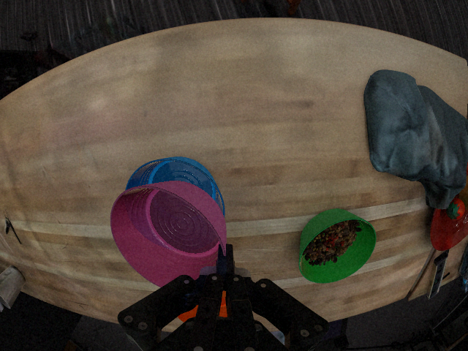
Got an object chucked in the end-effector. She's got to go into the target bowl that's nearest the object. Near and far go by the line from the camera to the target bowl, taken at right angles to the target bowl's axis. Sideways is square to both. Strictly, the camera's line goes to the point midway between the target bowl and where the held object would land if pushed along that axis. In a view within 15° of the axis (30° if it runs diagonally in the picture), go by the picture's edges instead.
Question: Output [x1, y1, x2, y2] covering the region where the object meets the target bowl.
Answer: [80, 110, 290, 320]
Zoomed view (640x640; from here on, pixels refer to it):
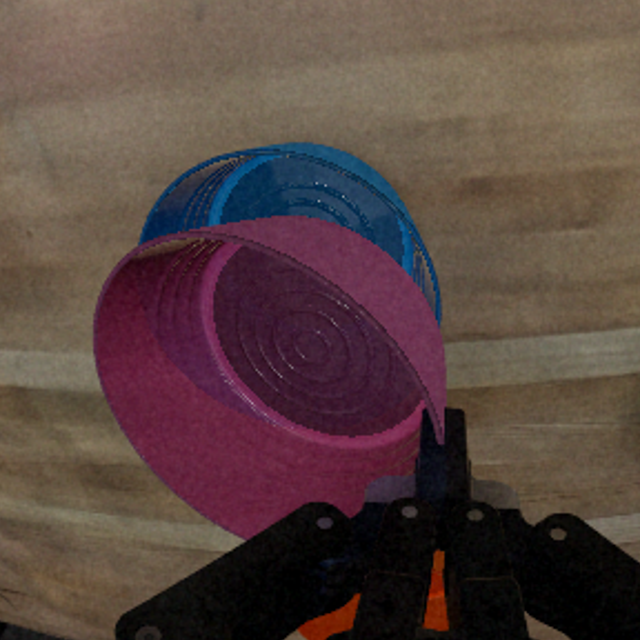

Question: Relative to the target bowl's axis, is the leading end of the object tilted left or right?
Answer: right

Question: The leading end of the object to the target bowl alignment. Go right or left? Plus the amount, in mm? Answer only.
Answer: left, 16.3 mm

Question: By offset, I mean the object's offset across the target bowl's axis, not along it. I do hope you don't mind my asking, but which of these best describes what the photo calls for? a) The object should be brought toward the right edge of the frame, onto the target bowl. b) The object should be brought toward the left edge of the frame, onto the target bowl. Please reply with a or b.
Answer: b
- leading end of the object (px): (315, 340)
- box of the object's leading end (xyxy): [203, 214, 445, 445]
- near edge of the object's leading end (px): (363, 234)
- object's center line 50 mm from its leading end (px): (247, 425)
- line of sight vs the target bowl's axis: 34.9°
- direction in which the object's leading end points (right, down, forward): [0.22, -0.33, 0.92]
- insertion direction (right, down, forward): [0.01, -0.37, 0.93]
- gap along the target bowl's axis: 13.9 mm
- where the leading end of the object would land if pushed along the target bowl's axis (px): (323, 319)
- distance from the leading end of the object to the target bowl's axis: 16.4 mm
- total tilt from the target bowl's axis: 12.5°
